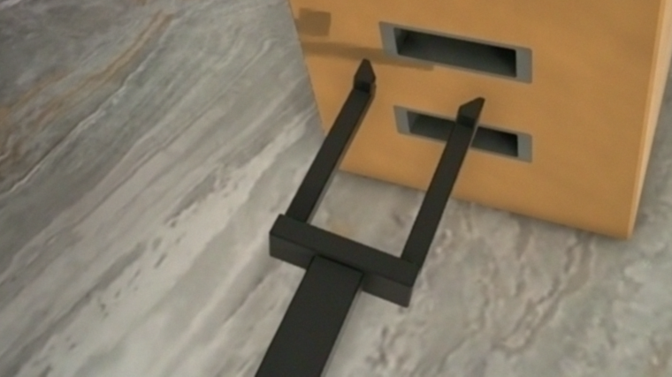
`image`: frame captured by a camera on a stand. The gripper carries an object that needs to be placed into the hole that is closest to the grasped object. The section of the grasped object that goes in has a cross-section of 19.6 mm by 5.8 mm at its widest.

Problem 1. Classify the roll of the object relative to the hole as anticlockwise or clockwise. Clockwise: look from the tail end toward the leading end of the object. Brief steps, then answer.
Across its leading end, its midline runs from (362, 69) to (482, 109)
Matched to the hole, that would run from (362, 78) to (483, 100)
So it's rolled about 12° clockwise
=> clockwise
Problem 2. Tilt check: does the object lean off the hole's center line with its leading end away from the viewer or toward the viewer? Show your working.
Leading end at (421, 89)
30 mm back along its center line: (349, 246)
If it were straight, that would be at (346, 253)
The difference has a component of 7.0 px toward the viewer
At about 3.4 px/mm, that's 7.0 / 3.4 = 2.1 mm
Its tail end leans asin(2.1 / 30) = 4° that way, so its leading end points away from the viewer
=> away
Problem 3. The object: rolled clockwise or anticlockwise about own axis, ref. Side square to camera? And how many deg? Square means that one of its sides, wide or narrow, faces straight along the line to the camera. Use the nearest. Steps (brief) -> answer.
Across its leading end, its midline runs from (362, 69) to (482, 109)
Square to the camera, that would run from (363, 62) to (480, 116)
So it's rolled about 9° anticlockwise
=> anticlockwise, 9 degrees
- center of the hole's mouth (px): (454, 52)
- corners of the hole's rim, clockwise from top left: (392, 26), (516, 49), (516, 78), (397, 54)
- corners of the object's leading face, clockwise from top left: (363, 56), (486, 97), (479, 121), (360, 81)
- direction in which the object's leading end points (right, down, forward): [0.34, -0.66, 0.67]
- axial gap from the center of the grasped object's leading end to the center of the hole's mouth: 9.5 mm
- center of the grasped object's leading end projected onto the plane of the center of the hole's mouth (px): (441, 46)
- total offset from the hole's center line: 2.3 mm
